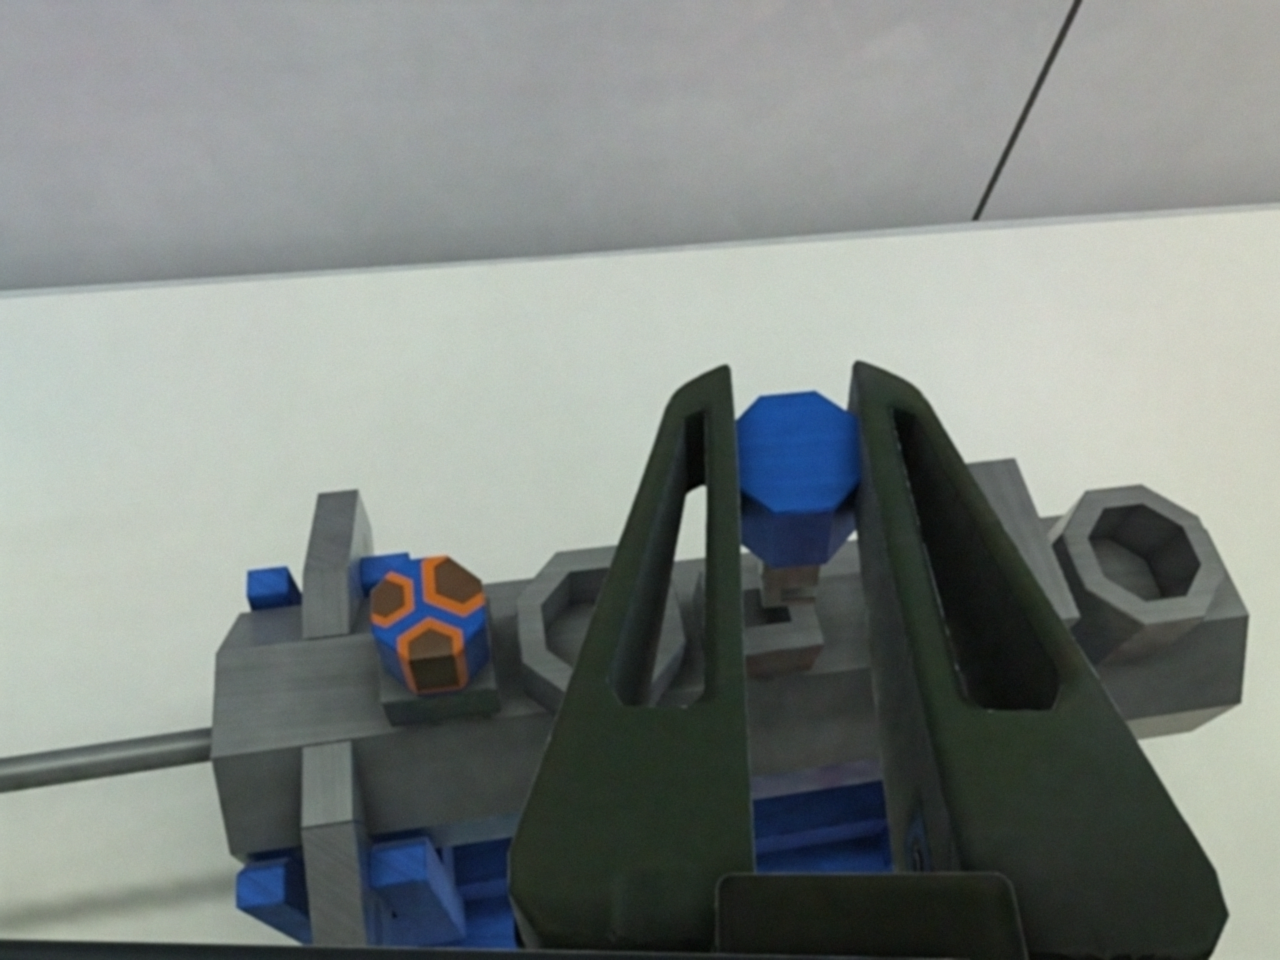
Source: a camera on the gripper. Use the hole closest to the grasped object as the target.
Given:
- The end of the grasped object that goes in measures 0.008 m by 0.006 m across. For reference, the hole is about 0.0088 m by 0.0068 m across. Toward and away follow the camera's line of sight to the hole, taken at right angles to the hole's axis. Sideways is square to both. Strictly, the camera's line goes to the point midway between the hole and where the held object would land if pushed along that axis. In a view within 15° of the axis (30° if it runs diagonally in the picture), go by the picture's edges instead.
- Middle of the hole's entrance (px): (761, 606)
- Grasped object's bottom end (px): (786, 587)
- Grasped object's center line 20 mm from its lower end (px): (790, 531)
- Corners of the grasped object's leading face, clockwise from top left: (758, 571), (811, 567), (816, 604), (762, 608)
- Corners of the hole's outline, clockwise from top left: (731, 591), (782, 584), (792, 622), (740, 629)
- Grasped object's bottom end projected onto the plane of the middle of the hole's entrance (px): (770, 624)

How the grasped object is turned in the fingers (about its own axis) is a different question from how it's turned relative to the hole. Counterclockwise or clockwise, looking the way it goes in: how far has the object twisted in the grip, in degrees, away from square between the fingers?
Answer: counterclockwise, 4 degrees

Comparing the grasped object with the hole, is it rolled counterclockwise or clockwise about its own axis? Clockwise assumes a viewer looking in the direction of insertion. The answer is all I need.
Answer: Clockwise

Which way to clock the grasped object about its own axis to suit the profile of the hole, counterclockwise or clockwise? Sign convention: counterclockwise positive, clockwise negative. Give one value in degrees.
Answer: 7

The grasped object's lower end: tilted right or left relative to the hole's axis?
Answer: Right

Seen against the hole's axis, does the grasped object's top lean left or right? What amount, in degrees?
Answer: 8° left

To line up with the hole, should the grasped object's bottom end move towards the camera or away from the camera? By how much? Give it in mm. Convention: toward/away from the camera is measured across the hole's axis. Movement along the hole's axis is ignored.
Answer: 2.4 mm away

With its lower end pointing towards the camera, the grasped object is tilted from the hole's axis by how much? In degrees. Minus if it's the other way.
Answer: -6

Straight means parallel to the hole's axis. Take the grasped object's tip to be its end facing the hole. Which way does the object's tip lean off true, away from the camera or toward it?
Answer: Away
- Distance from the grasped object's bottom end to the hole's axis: 3.4 mm
